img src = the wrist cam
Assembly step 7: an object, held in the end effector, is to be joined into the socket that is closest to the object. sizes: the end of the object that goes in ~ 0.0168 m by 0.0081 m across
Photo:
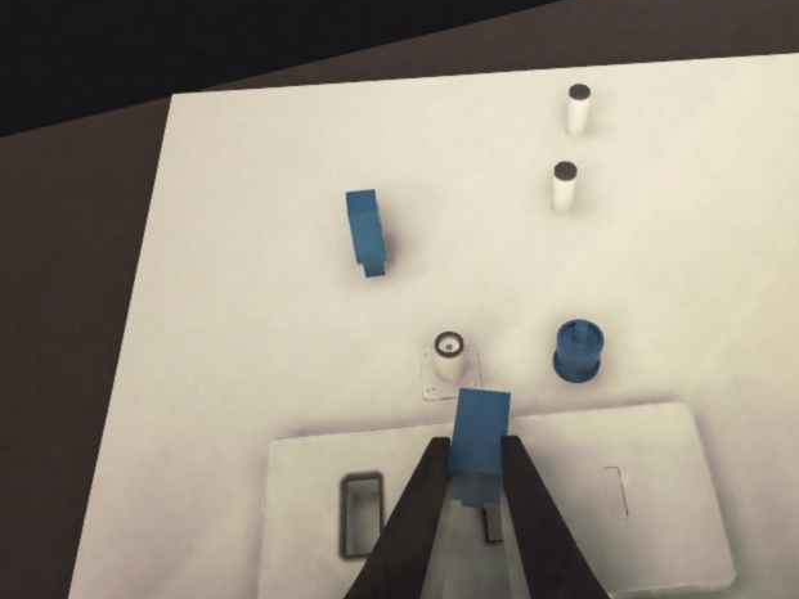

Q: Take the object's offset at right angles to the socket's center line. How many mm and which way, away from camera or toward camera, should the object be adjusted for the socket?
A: 4.7 mm toward the camera.
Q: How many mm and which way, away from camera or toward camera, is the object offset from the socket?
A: 4.7 mm away from the camera.
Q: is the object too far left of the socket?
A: yes
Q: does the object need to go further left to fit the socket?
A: no
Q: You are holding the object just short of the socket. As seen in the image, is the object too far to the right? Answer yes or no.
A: No
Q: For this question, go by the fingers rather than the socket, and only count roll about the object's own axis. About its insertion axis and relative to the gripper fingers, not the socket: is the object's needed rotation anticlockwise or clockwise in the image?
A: anticlockwise
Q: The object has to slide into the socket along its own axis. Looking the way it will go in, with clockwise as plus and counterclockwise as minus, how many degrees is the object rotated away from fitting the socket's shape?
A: +12°
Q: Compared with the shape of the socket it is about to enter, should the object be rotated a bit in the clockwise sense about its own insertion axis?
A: No
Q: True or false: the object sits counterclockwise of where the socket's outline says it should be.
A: False.
